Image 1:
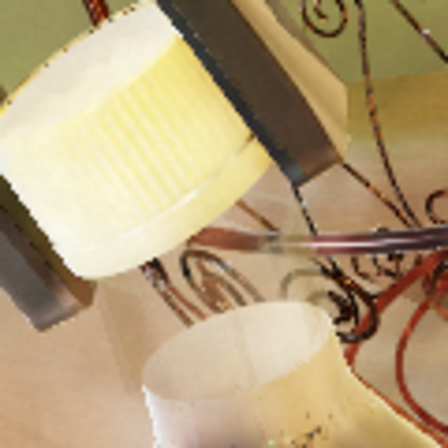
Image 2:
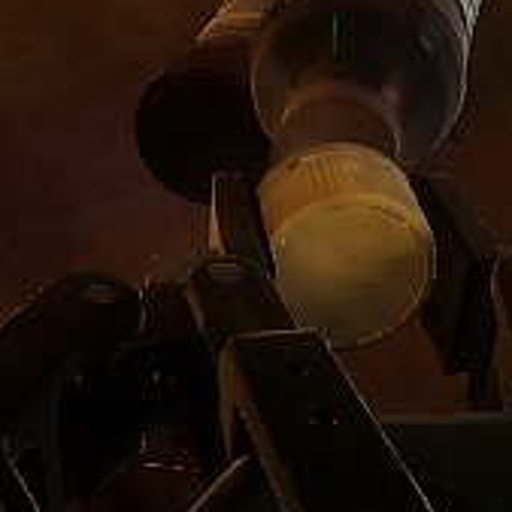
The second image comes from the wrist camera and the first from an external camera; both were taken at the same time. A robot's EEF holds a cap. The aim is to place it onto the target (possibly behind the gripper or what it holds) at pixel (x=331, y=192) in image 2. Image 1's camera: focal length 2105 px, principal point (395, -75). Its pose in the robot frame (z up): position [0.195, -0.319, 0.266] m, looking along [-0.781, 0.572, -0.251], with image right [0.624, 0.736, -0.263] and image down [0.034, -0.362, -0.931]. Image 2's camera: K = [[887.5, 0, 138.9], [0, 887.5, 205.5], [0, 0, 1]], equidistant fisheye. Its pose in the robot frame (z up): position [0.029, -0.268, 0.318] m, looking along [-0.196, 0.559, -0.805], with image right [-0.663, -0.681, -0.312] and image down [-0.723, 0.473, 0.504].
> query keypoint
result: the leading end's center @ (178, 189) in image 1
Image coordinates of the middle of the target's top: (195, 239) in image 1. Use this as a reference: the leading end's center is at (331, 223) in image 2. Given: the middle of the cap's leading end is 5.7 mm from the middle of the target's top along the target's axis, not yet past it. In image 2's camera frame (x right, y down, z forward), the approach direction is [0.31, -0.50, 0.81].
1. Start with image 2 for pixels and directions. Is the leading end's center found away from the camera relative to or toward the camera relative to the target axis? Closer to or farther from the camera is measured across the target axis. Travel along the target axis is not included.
away
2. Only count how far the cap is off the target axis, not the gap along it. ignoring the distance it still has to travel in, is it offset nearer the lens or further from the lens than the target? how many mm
further from the lens, 3 mm
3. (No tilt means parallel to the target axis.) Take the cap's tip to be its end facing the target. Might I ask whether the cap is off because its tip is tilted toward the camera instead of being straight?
No
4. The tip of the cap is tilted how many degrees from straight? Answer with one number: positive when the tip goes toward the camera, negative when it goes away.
-6°
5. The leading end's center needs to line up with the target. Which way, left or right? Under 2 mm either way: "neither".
neither
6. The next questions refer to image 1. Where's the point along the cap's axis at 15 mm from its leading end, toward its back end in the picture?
(112, 96)
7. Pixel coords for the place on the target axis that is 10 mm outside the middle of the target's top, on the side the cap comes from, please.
(172, 167)
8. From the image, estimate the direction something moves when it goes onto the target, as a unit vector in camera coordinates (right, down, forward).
[0.26, 0.93, 0.25]
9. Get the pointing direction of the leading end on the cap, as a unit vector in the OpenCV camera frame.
[0.52, 0.81, 0.28]
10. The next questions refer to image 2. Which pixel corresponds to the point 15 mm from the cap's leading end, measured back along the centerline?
(343, 264)
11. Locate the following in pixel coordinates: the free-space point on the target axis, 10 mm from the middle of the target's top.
(324, 219)
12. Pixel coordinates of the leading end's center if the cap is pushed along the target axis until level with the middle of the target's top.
(335, 208)
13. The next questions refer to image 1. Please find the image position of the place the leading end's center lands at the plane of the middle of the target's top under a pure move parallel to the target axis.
(191, 230)
